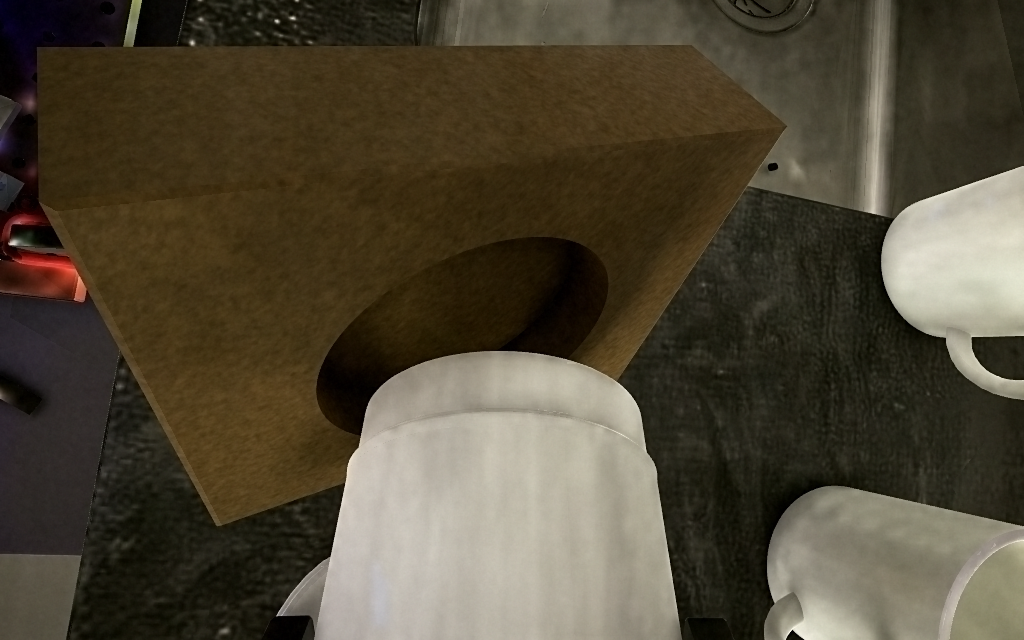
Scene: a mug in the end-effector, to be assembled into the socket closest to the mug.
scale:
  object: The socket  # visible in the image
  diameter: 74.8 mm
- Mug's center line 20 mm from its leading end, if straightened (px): (540, 497)
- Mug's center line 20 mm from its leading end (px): (502, 503)
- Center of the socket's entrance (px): (474, 352)
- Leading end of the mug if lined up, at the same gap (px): (501, 404)
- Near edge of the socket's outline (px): (431, 265)

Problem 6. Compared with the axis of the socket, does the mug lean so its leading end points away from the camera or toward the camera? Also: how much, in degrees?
10 deg away
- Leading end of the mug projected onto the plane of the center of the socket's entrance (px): (478, 374)
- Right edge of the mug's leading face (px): (639, 410)

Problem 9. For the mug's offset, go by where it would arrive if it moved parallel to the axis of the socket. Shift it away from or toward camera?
Toward

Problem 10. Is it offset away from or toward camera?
Away
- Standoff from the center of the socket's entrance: 15.3 mm
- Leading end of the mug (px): (503, 423)

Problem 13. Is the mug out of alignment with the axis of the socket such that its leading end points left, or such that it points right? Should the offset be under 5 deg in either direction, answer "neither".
Right
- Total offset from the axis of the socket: 11.6 mm
